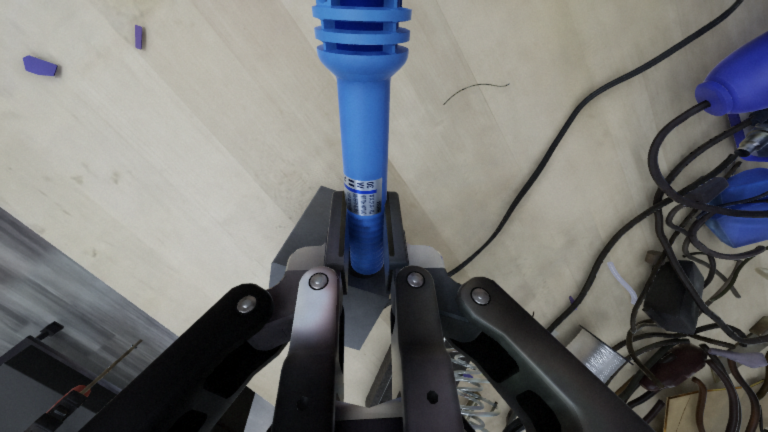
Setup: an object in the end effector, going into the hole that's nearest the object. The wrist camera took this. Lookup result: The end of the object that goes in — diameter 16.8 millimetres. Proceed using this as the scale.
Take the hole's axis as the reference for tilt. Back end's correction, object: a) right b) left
a
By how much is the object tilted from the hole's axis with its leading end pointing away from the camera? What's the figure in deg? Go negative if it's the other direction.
7
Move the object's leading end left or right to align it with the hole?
Left
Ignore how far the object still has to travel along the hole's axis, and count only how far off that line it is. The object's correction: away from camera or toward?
Away from the camera.
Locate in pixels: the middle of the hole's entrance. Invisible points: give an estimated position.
(360,261)
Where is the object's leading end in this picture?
(367,261)
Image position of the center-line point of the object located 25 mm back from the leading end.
(366,225)
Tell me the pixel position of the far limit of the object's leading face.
(371,250)
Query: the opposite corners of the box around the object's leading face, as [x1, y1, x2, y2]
[350, 249, 383, 275]
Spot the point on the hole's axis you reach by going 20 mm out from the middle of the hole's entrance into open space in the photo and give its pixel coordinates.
(371,233)
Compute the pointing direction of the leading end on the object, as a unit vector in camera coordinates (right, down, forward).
[-0.03, 0.77, 0.64]
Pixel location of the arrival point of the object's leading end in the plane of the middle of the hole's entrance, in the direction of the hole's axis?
(365,265)
